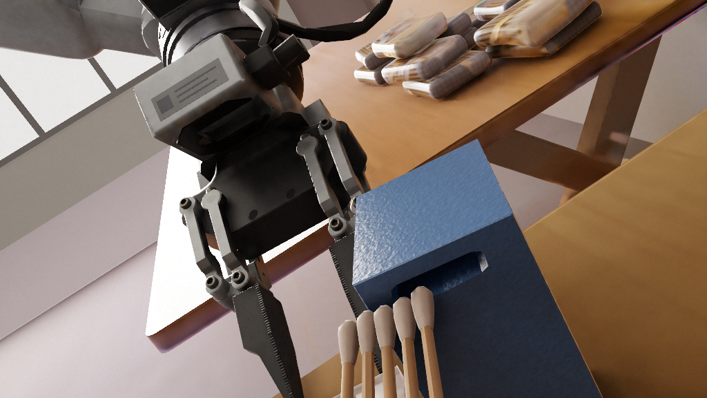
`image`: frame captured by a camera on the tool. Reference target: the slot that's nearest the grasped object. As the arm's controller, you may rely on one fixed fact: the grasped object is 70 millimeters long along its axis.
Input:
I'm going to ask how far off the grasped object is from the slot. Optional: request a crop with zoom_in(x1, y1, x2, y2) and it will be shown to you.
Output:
zoom_in(150, 38, 510, 398)
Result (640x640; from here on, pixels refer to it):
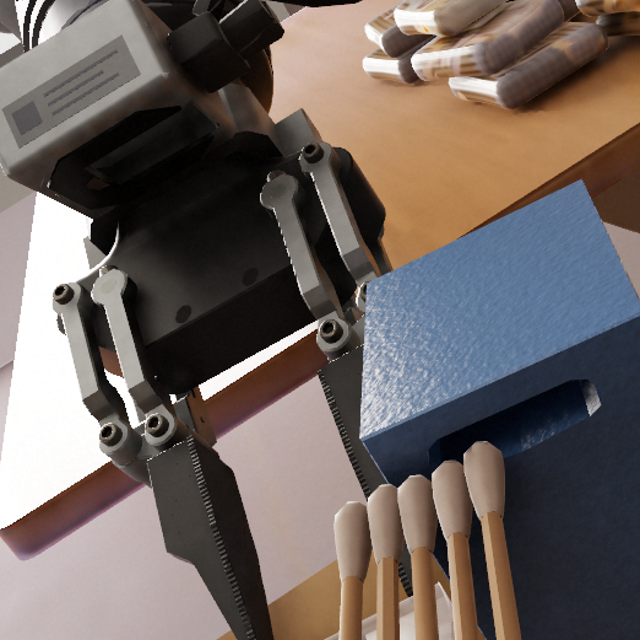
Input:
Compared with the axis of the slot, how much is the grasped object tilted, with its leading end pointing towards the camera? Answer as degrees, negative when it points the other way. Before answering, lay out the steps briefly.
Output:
If it were straight, the grasped object would be seen about 34° from end-on
It's seen about 34° from end-on
Its tail end leans 34 - 34 = 0°
Final answer: 0
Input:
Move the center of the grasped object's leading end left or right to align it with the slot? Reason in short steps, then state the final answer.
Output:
Leading end at (420, 478), slot at (514, 430)
Gap along the axis ≈ 3.1 mm
Pushed straight in, it lands at (419, 463)
Its miss has a component of 97.7 px left
Scale that way ≈ 8.53 px/mm
Offset = 97.7 / 8.53 = 11.5 mm
Final answer: Right
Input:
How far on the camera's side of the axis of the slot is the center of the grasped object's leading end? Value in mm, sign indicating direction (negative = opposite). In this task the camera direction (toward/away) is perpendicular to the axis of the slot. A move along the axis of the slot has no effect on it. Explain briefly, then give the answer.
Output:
Leading end at (420, 478), slot at (514, 430)
Gap along the axis ≈ 3.1 mm
Pushed straight in, it lands at (419, 463)
Its miss has a component of 23.1 px away from the camera
Scale that way ≈ 7.27 px/mm
Offset = 23.1 / 7.27 = 3.2 mm
Final answer: -3.2
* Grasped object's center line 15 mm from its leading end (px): (424, 559)
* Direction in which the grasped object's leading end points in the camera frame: [0.02, -0.41, 0.91]
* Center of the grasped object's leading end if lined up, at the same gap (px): (517, 444)
